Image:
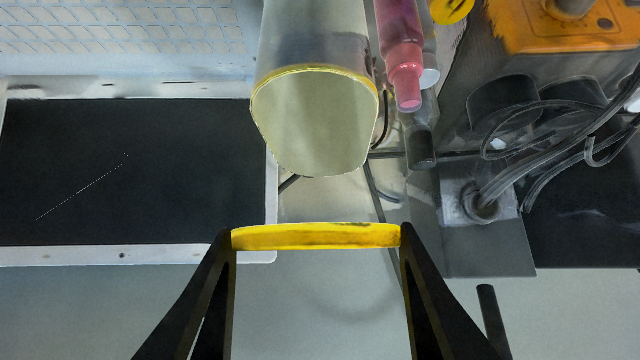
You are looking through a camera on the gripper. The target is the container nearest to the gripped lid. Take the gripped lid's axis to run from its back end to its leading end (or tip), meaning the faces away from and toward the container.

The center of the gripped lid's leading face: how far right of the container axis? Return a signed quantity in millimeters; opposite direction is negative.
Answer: +1

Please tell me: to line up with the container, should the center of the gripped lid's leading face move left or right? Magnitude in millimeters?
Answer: Left, 1 mm

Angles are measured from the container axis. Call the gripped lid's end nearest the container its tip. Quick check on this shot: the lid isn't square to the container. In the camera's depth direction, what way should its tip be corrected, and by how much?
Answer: Away from the camera, 4°

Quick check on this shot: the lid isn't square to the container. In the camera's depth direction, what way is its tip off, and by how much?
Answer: Toward the camera, 4°

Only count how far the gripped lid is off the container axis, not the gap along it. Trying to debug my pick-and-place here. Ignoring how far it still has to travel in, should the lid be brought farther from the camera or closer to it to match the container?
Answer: Farther

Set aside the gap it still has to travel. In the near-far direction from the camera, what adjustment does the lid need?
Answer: Move it farther from the camera.

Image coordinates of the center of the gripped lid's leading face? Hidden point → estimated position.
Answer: (320, 232)

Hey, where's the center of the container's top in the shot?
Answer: (318, 142)

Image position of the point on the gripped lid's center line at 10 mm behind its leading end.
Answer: (320, 247)

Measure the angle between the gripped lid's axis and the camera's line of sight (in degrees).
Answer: 87°

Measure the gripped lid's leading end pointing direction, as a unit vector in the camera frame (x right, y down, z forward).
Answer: [-0.02, -0.97, 0.26]

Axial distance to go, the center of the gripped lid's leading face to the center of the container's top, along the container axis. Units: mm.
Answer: 71 mm

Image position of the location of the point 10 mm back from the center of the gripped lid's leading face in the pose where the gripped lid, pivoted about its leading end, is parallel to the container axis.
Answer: (320, 247)
